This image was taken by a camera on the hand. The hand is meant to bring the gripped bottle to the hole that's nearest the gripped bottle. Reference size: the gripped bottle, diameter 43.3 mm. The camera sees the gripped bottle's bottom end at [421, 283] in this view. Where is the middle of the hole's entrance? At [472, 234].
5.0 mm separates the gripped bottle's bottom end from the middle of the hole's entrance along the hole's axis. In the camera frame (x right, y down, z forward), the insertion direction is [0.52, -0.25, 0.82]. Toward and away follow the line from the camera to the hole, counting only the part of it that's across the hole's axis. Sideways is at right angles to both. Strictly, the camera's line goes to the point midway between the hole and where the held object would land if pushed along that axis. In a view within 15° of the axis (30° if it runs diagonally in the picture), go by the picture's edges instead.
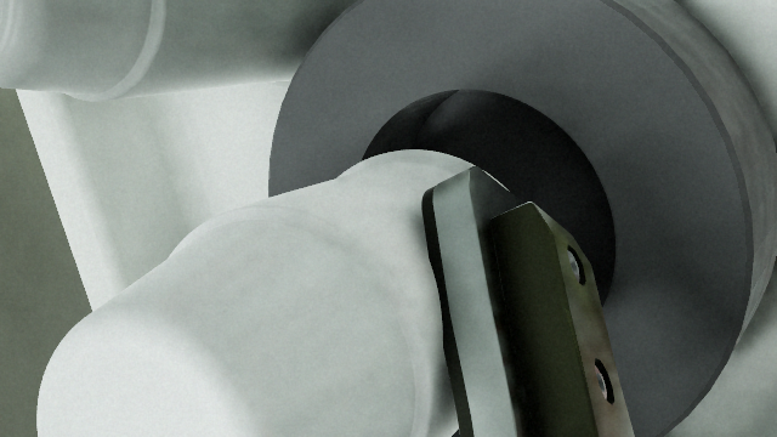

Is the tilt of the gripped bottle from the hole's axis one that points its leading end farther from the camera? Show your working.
If it were straight, the gripped bottle would be seen about 35° from end-on
It's seen about 26° from end-on
Its tail end leans 35 - 26 = 9° closer to the camera, so its leading end points farther from the camera
So: Yes
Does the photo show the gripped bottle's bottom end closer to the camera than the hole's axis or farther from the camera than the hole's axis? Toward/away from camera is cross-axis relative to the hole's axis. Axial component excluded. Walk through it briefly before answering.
Leading end at [421, 283], hole at [472, 234]
Gap along the axis ≈ 5.0 mm
Pushed straight in, it lands at [435, 274]
Its miss has a component of 52.2 px farther from the camera
Scale that way ≈ 5.2 px/mm
Offset = 52.2 / 5.2 = 10.0 mm
So: Farther
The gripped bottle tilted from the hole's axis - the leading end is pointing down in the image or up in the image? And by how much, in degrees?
0 degrees
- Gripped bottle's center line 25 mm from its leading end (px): [351, 325]
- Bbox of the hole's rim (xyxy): [352, 89, 615, 369]
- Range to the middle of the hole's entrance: 14.2 cm
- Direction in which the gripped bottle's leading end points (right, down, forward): [0.41, -0.16, 0.90]
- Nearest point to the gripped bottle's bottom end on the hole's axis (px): [458, 243]
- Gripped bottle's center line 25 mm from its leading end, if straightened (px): [332, 339]
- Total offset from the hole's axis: 10.3 mm
